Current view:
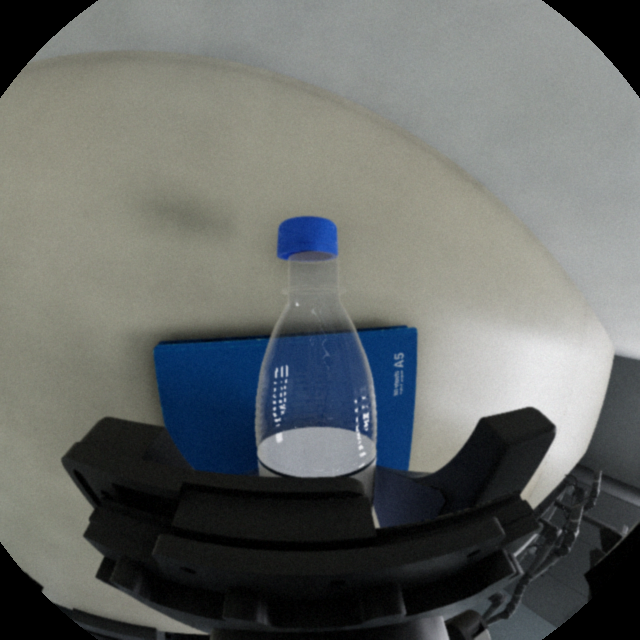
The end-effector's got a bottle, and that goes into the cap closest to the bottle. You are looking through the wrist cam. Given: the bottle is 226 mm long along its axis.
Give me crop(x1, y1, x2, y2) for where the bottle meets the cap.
crop(200, 210, 420, 430)
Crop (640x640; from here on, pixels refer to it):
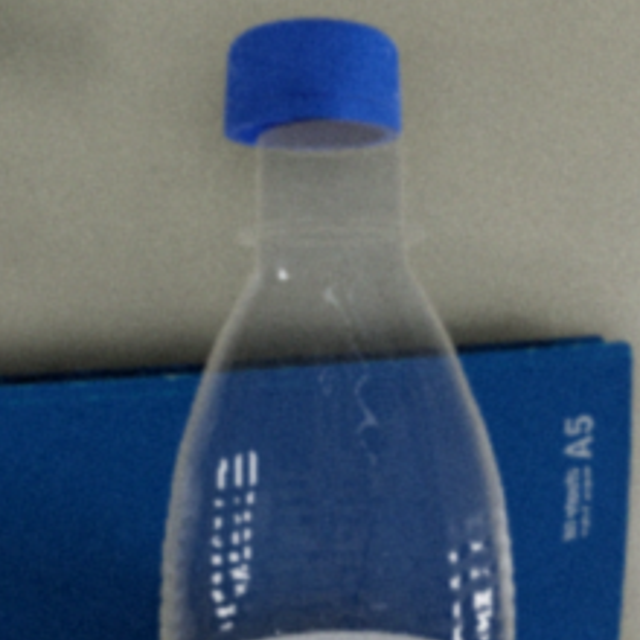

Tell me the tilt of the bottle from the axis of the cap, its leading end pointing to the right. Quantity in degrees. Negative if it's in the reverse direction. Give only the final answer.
-1

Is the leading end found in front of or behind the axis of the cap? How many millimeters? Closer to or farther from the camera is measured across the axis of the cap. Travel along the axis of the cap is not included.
Hard to tell from this view: somewhere between 10 mm in front and 2 mm behind. I'd look again from closer, or from another side.

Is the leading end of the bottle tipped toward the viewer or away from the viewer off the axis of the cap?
away

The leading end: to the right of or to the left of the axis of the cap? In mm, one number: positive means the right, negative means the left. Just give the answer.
3

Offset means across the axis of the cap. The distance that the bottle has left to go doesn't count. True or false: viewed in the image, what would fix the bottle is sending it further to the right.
False
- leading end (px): (330, 140)
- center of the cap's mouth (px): (312, 135)
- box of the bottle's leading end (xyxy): [257, 119, 402, 157]
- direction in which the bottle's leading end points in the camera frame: [-0.02, -1.00, 0.03]
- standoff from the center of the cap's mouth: 1 mm
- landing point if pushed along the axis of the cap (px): (330, 131)
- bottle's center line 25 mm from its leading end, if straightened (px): (330, 284)
